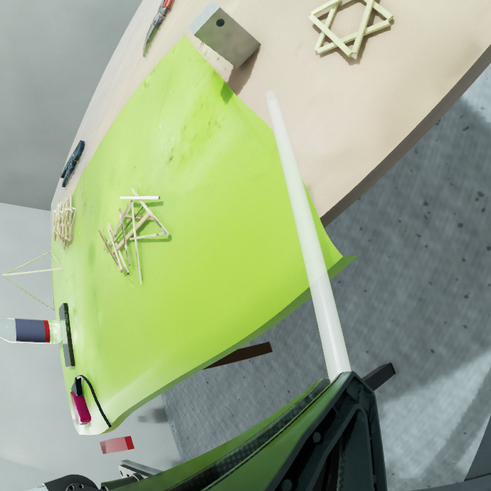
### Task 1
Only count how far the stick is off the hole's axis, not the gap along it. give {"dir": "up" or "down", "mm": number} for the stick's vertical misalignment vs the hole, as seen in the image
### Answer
{"dir": "up", "mm": 5.8}
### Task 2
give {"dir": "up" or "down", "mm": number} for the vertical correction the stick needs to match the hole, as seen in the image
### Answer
{"dir": "down", "mm": 5.8}
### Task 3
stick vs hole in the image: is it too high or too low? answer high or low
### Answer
high
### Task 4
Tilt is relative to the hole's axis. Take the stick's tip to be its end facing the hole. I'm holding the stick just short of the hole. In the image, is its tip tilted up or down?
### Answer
Down
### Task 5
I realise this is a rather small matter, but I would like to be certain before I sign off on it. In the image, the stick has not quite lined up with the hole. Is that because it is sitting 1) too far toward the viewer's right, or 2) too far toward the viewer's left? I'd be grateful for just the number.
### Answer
2
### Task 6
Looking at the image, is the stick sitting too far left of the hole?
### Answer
Yes
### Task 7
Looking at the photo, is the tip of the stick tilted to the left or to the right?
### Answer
To the right.
